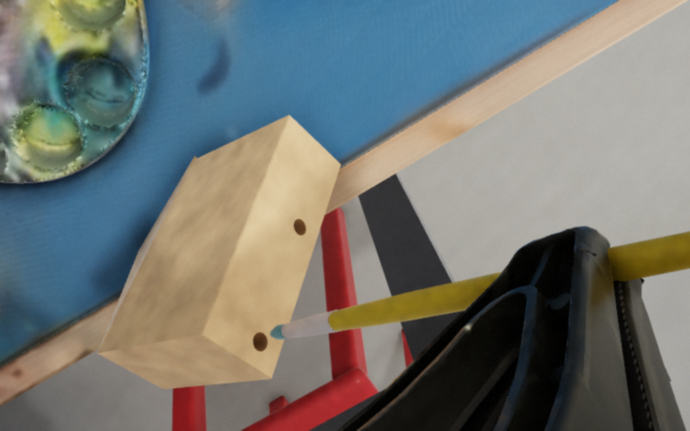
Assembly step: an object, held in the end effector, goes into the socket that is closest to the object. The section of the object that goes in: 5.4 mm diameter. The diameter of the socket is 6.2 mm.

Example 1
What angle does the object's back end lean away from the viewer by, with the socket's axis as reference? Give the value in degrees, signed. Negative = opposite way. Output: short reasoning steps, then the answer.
If it were straight, the object would be seen about 42° from end-on
It's seen about 22° from end-on
Its back end leans 42 - 22 = 20° toward the viewer, so its leading end points away from the viewer
So: -20
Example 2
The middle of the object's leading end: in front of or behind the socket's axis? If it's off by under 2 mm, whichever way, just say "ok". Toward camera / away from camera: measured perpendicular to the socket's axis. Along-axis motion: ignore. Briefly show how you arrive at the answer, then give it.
Leading end at (272, 333), socket at (260, 341)
Gap along the axis ≈ 11.3 mm
Pushed straight in, it lands at (249, 337)
Its miss has a component of 10.5 px toward the viewer
Scale that way ≈ 2.4 px/mm
Offset = 10.5 / 2.4 = 4.4 mm
So: In front
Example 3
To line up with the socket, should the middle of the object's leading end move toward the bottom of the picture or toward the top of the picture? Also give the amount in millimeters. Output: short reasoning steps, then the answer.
Leading end at (272, 333), socket at (260, 341)
Gap along the axis ≈ 11.3 mm
Pushed straight in, it lands at (249, 337)
Its miss has a component of 6.0 px toward the top of the picture
Scale that way ≈ 3.16 px/mm
Offset = 6.0 / 3.16 = 1.9 mm
So: 1.9 mm down
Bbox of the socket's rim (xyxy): [253, 332, 267, 351]
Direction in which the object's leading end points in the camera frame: [-0.46, 0.23, 0.86]
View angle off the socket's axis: 41°
